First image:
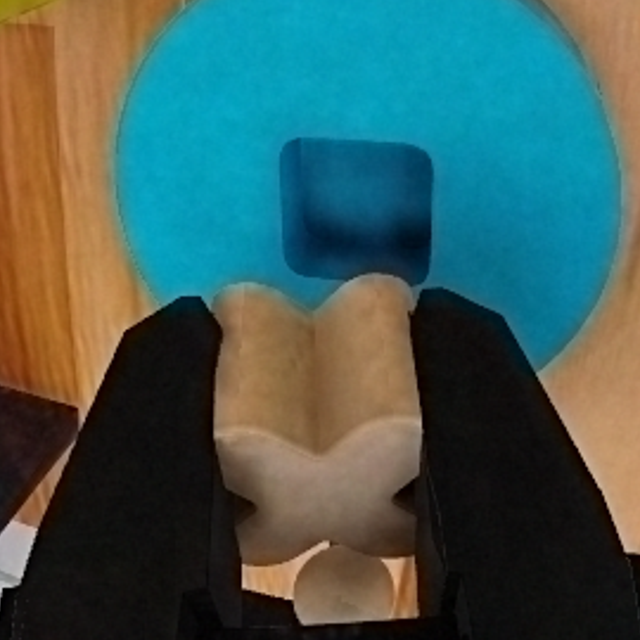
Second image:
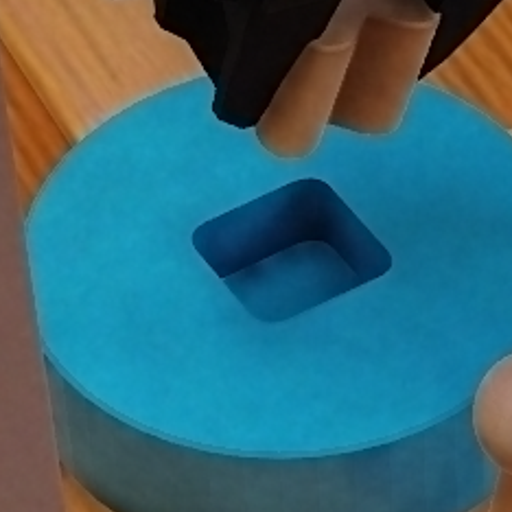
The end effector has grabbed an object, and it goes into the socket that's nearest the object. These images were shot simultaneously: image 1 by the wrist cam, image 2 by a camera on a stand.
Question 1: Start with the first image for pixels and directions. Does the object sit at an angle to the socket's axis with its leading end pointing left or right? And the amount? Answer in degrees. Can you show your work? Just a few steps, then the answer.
Leading end at [316, 354]
20 mm back along its center line: [321, 470]
If it were straight, that would be at [277, 450]
The difference has a component of 49.6 px right
At about 8.68 px/mm, that's 49.6 / 8.68 = 5.7 mm
Its tail end leans asin(5.7 / 20) = 17° that way, so its leading end points left
=> Left, 17 degrees
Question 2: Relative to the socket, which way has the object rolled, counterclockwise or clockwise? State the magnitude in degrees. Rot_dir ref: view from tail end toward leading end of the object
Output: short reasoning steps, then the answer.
Across its leading end, its midline runs from [220, 361] to [412, 347]
Matched to the socket, that would run from [219, 359] to [412, 349]
So it's rolled about 2° counterclockwise
=> Counterclockwise, 2 degrees
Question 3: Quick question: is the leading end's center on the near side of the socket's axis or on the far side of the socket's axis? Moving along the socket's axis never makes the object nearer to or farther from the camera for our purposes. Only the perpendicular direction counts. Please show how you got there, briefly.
The first image: leading end at [316, 354], socket at [355, 214]
The second image: leading end at [299, 90], socket at [291, 249]
Let g be the gap along the axis, d the offset away from the first image's camera, and s the offset to the right in the first image
s ≈ 2.7 mm
In the first image it looks 19.3 mm out along the axis: 0.44 g + 0.9 d - 0.02 s = 19.3
In the second image it looks 25.2 mm out along the axis: 0.69 g - 0.71 d + 0.1 s = 25.2
Solving: g = 38.8 mm, d = 2.6 mm
=> Far side
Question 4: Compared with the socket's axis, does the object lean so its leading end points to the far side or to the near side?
Near side
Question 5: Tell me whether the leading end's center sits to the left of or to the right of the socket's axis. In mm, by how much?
Right, 2.7 mm
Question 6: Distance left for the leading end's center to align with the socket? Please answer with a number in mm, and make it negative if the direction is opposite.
2.7
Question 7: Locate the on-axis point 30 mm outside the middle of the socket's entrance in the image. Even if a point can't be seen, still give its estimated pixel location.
[317, 301]
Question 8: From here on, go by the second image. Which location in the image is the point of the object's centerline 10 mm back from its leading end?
[315, 46]
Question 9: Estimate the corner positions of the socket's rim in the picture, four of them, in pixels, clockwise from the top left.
[181, 233], [316, 170], [401, 266], [265, 331]
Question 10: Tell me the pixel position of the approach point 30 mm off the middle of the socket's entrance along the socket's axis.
[282, 120]
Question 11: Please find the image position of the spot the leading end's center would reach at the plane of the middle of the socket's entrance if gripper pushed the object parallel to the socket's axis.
[309, 257]
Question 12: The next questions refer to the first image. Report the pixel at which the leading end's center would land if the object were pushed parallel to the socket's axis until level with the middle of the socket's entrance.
[364, 231]
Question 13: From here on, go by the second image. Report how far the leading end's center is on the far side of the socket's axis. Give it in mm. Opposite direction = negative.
-2.1
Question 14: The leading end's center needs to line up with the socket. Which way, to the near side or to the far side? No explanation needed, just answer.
Far side
